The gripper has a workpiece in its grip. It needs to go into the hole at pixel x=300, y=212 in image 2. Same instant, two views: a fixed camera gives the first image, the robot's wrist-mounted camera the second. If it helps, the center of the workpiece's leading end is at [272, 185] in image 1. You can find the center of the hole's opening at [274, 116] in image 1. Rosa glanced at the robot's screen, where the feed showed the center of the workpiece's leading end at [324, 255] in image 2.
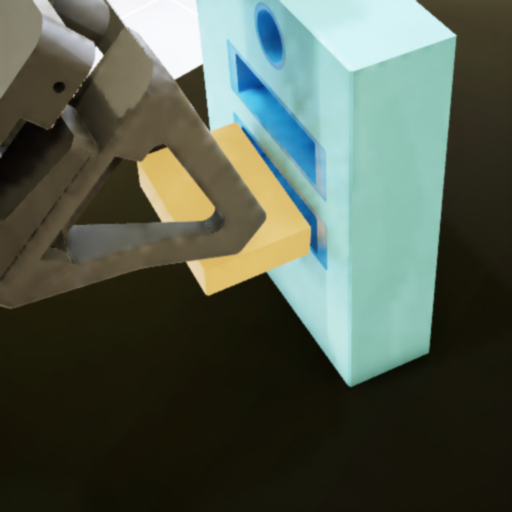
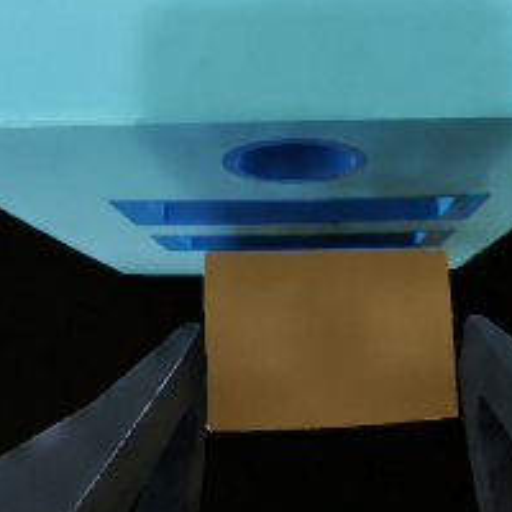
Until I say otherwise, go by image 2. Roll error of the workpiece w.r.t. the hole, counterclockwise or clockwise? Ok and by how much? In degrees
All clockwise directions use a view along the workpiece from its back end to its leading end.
clockwise, 8 degrees

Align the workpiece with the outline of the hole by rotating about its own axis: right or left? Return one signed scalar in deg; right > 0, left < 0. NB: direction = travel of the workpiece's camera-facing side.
-8

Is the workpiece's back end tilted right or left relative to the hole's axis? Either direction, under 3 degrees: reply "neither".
neither

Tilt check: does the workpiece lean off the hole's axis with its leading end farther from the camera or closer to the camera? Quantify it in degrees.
closer, 1 degree

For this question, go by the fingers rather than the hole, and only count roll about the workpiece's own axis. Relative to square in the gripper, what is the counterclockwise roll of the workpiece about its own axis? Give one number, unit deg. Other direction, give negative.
-9

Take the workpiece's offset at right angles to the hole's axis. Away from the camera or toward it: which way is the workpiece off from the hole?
away

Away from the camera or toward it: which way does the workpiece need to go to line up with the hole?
toward
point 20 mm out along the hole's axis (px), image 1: [212, 138]
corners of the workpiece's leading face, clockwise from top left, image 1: [236, 120], [312, 227], [310, 254], [237, 148]
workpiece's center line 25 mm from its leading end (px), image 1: [198, 215]
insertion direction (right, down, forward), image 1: [0.90, -0.35, 0.28]
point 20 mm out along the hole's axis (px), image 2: [302, 330]
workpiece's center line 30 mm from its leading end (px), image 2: [330, 404]
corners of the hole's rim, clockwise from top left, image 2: [143, 203], [456, 197], [438, 218], [164, 223]
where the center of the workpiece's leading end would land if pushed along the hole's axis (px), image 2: [324, 236]
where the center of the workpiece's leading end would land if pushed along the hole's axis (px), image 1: [284, 181]
